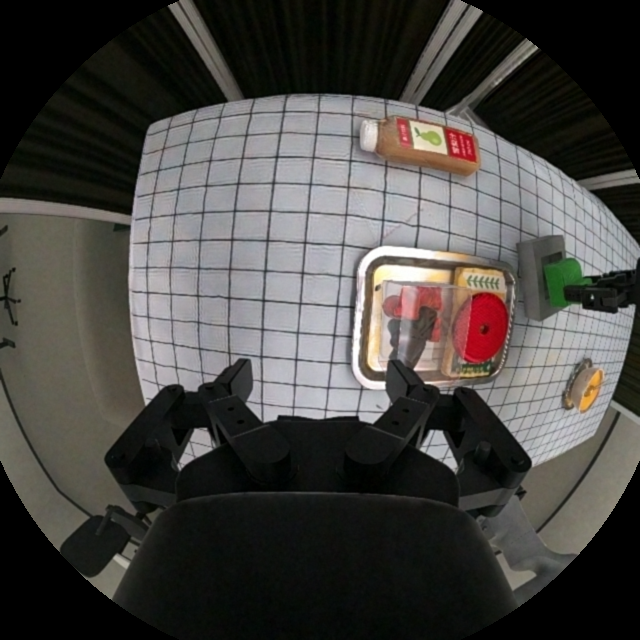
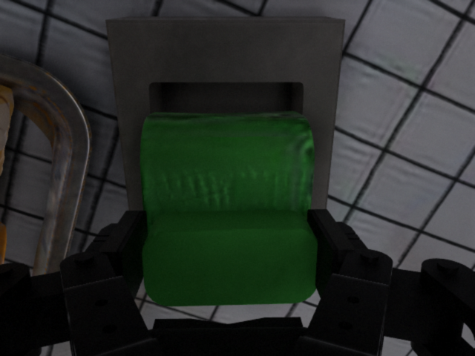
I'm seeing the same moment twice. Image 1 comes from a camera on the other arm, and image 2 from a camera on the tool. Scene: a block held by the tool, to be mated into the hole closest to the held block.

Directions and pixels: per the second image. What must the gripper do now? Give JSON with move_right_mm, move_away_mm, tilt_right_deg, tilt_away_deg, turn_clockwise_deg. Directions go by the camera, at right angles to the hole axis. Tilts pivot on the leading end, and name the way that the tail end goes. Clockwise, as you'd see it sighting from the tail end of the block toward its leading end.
{"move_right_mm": 0.5, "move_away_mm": -10.4, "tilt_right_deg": -1, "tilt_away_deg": 8, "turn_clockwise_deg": 0}
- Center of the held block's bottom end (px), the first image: (557, 281)
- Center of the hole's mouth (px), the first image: (554, 274)
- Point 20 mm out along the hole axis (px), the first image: (563, 276)
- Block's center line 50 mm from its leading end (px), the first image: (580, 280)
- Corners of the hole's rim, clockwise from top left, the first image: (540, 257), (561, 250), (565, 290), (544, 300)
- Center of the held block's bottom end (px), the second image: (225, 181)
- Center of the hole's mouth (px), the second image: (226, 154)
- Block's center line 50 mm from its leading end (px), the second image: (226, 221)
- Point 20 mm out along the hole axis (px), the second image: (226, 171)
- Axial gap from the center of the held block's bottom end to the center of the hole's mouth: 6.5 mm
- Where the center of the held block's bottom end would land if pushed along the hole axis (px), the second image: (225, 175)
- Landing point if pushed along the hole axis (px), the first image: (554, 281)
